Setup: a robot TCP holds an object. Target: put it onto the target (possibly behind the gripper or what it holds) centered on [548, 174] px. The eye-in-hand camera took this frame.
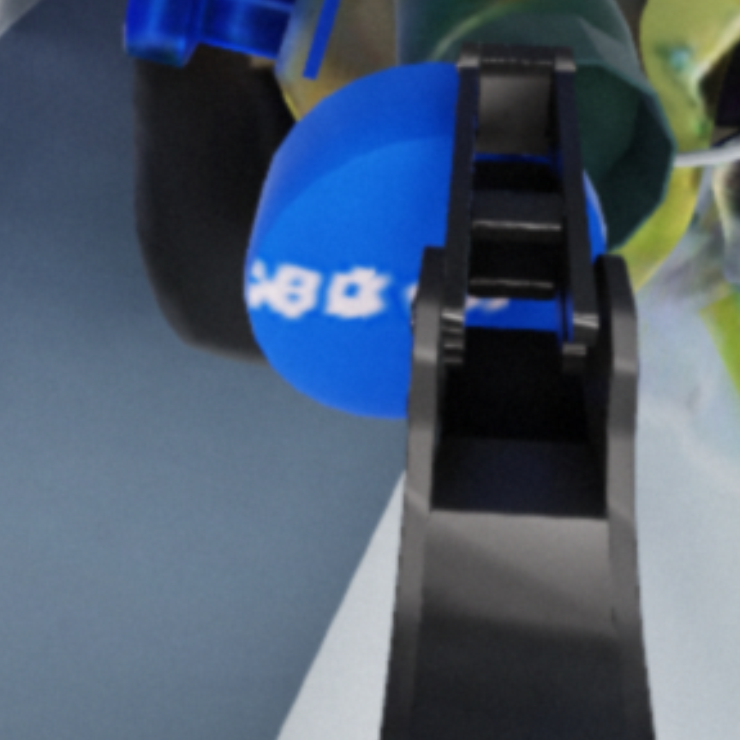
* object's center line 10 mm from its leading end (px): [430, 232]
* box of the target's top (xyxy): [417, 57, 674, 274]
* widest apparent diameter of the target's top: 263 px
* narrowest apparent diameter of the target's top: 210 px
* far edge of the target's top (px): [565, 272]
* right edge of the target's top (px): [677, 144]

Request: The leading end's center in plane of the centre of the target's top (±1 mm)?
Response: no
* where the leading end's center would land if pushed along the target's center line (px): [423, 180]

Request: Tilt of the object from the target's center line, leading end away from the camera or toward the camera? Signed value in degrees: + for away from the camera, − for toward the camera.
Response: +1

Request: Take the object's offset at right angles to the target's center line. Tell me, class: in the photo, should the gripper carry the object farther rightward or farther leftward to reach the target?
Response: It should carry it farther rightward.

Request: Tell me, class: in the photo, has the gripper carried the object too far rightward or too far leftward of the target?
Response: It has carried it too far leftward.

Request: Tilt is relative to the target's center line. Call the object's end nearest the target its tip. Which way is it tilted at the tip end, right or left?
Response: left

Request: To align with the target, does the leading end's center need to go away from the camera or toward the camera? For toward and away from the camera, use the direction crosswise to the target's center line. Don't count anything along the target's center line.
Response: away
